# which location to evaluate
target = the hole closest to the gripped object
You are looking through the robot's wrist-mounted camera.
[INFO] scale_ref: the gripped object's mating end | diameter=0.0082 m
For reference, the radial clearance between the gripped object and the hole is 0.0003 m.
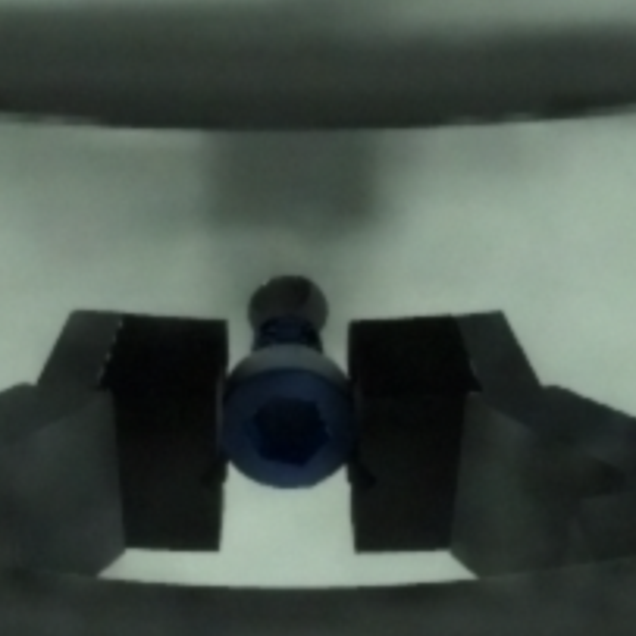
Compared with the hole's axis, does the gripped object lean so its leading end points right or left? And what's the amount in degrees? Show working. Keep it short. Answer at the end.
Leading end at [287, 344]
20 mm back along its center line: [285, 401]
If it were straight, that would be at [308, 403]
The difference has a component of 20.3 px left
At about 10.3 px/mm, that's 20.3 / 10.3 = 2.0 mm
Its back end leans asin(2.0 / 20) = 6° that way, so its leading end points right
So: Right, 6°

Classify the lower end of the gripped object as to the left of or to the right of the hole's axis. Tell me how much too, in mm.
Left, 1.5 mm

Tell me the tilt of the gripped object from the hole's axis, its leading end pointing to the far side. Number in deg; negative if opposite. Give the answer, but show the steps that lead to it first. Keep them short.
If it were straight, the gripped object would be seen about 19° from end-on
It's seen about 17° from end-on
Its back end leans 19 - 17 = 2° to the near side, so its leading end points to the far side
So: 2

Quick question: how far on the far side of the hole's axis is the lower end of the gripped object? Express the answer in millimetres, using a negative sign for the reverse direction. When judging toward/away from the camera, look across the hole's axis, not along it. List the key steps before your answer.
Leading end at [287, 344], hole at [288, 312]
Gap along the axis ≈ 0.5 mm
Pushed straight in, it lands at [286, 343]
Its miss has a component of 29.3 px to the far side
Scale that way ≈ 7.72 px/mm
Offset = 29.3 / 7.72 = 3.8 mm
So: 3.8

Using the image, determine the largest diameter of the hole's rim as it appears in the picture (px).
77 px

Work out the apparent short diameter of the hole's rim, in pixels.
70 px
